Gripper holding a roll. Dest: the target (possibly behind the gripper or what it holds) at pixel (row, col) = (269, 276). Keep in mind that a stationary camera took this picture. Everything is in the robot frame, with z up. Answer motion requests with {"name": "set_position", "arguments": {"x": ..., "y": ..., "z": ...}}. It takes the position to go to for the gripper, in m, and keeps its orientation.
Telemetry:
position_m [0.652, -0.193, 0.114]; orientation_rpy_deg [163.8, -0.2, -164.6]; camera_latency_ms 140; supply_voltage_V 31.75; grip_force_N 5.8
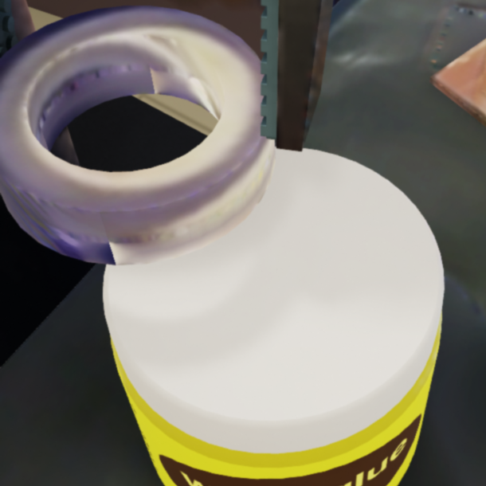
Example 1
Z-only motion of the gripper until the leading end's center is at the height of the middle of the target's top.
{"name": "set_position", "arguments": {"x": 0.652, "y": -0.193, "z": 0.089}}
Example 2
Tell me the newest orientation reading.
[163.8, -0.2, -164.6]
